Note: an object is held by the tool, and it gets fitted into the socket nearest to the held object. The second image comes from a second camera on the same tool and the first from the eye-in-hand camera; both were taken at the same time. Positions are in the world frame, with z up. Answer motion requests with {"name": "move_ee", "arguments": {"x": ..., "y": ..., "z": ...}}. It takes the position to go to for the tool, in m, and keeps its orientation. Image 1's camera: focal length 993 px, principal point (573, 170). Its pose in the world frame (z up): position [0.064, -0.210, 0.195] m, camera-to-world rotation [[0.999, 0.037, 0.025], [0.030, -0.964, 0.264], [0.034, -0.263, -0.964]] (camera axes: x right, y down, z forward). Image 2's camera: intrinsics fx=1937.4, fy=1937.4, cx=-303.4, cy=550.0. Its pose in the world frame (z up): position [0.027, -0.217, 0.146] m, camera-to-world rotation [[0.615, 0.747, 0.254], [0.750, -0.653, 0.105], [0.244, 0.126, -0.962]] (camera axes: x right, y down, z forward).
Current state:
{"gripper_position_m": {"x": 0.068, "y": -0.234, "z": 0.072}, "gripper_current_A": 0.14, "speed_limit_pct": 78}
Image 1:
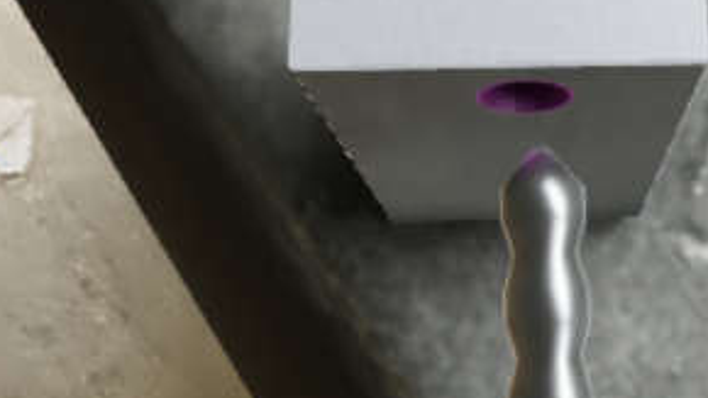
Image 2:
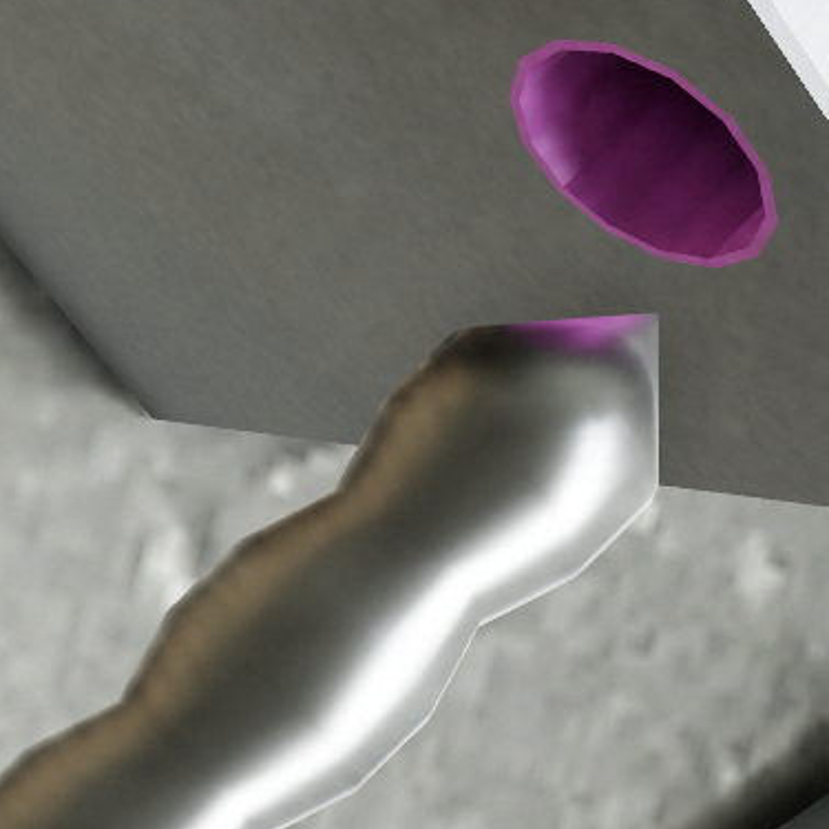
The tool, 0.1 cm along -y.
{"name": "move_ee", "arguments": {"x": 0.068, "y": -0.235, "z": 0.072}}
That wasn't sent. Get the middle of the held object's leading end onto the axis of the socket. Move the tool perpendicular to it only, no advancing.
{"name": "move_ee", "arguments": {"x": 0.066, "y": -0.234, "z": 0.065}}
